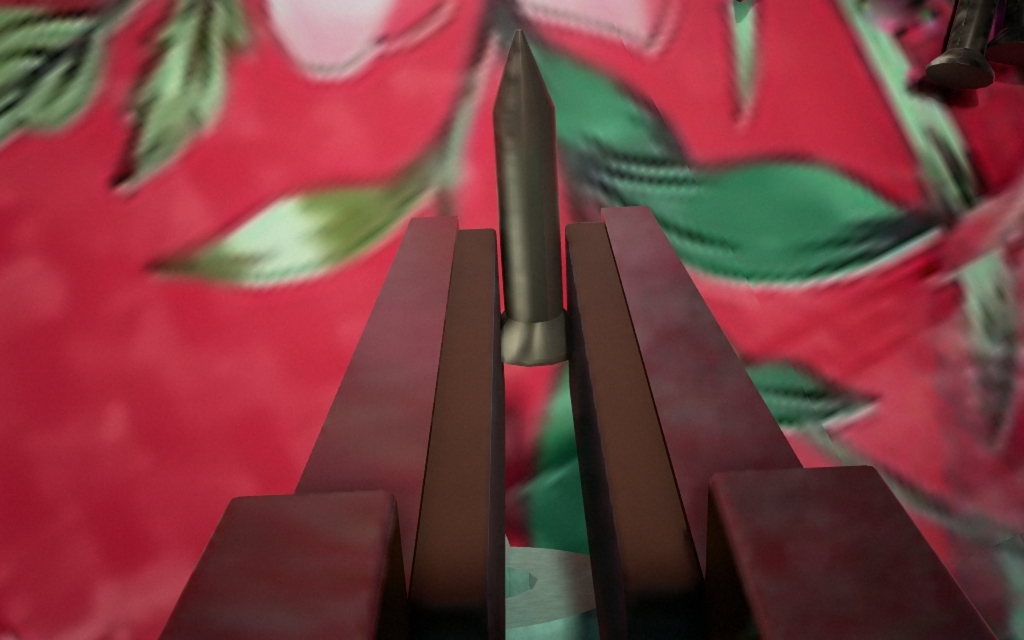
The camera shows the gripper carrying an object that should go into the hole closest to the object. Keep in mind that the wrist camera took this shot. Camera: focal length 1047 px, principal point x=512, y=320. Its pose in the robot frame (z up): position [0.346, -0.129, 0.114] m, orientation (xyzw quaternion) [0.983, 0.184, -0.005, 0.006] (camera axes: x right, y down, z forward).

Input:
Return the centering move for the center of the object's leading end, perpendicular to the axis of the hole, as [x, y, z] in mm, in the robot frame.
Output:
[-5.9, -2.6, 0.1]
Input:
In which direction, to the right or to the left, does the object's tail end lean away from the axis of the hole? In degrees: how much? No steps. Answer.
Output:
left, 1°
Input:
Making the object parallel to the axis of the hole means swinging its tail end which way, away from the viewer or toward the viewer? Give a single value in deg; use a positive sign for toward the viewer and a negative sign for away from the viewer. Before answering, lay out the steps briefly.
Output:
If it were straight, the object would be seen about 88° from end-on
It's seen about 64° from end-on
Its tail end leans 88 - 64 = 24° toward the viewer, so its leading end points away from the viewer
Final answer: -24
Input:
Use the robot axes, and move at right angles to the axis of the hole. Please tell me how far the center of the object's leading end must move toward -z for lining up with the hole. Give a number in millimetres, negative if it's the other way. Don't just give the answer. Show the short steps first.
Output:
Move to the right ≈ -6.5 mm, along [0.91, 0.41, -0.03]
Move away from the viewer ≈ 0.1 mm, along [-0.03, -0.01, -1.00]
z: -6.5 × -0.03 + 0.1 × -1.0 = 0.1 mm
Final answer: -0.1
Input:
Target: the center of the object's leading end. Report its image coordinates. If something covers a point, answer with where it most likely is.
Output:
x=535, y=342
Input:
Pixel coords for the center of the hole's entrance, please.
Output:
x=465, y=583
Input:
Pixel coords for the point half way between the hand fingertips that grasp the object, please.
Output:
x=533, y=310
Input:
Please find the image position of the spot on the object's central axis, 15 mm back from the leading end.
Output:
x=525, y=158
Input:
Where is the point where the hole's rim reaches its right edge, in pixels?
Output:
x=538, y=579
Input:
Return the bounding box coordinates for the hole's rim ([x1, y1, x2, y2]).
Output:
[391, 565, 538, 604]
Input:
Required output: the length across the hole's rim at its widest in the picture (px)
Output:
147 px
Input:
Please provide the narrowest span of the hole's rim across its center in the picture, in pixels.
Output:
37 px
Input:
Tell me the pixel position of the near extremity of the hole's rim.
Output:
x=462, y=604
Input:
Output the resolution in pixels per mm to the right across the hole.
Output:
12.7
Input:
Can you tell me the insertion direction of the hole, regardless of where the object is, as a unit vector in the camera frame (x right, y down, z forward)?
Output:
[0.05, 1.00, 0.01]
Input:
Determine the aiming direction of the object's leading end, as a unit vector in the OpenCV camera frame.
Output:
[0.06, 0.90, 0.42]
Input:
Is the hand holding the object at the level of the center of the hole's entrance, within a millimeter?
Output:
no
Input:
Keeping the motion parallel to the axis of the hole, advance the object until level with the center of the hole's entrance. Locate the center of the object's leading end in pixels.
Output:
x=546, y=579
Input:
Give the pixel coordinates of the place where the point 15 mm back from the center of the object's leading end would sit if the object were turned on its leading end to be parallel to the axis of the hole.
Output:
x=526, y=152
